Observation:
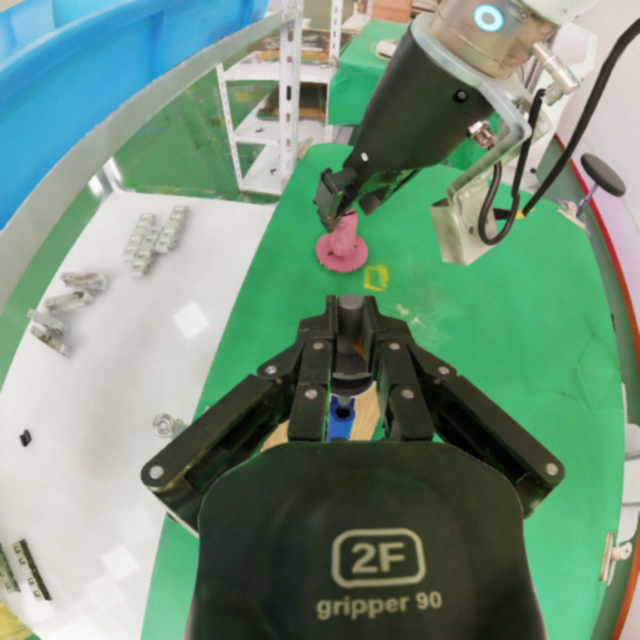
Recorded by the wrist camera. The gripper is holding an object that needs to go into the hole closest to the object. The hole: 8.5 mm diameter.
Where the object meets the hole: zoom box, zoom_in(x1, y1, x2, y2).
zoom_in(300, 360, 400, 460)
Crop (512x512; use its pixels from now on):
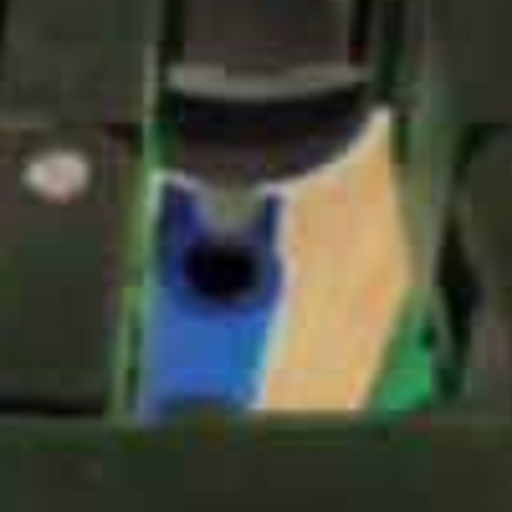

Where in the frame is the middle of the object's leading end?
(226, 214)

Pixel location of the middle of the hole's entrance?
(219, 269)

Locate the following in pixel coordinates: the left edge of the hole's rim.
(185, 261)

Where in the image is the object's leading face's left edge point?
(195, 209)

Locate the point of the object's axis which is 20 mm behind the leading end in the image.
(234, 109)

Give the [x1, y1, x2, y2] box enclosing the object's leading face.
[195, 190, 257, 238]

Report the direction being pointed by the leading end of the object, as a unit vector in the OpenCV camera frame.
[0.01, 0.81, 0.59]

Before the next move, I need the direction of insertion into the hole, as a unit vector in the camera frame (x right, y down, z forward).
[-0.09, 0.81, 0.58]

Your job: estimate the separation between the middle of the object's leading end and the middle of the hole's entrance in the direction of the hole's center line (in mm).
5.1 mm

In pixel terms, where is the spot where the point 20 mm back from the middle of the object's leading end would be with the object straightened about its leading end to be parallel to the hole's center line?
(250, 108)

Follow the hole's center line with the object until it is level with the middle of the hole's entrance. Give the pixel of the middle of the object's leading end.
(220, 238)

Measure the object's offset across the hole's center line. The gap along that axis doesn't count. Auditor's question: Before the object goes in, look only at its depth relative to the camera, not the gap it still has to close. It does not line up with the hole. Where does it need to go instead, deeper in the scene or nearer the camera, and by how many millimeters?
Nearer the camera, 5.0 mm

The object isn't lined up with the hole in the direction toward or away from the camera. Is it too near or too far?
Too far

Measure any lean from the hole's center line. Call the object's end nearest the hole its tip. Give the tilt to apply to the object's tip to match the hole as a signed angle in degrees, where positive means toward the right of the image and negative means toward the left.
-5°

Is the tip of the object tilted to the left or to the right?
The tip is tilted to the right.
